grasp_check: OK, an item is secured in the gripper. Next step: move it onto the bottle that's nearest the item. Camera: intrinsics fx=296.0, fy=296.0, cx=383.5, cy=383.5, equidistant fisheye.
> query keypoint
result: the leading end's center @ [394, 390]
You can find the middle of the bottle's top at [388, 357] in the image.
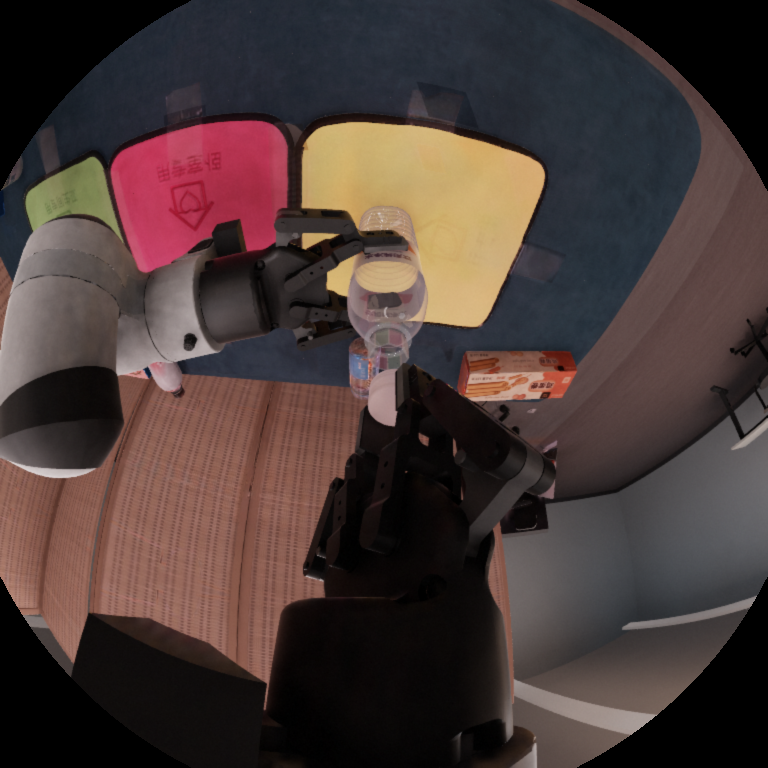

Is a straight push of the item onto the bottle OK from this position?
No. Tilt the item's tail end 16 deg away from the viewer, pivoting on its leading end. Move the item 3.9 mm to the left and 10.2 mm toward the viewer. Then push it straight on.
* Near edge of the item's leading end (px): [395, 368]
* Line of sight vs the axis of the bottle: 47 deg
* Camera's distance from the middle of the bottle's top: 18.9 cm
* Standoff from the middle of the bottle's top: 18.2 mm
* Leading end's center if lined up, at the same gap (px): [388, 380]
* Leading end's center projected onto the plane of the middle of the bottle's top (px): [394, 368]
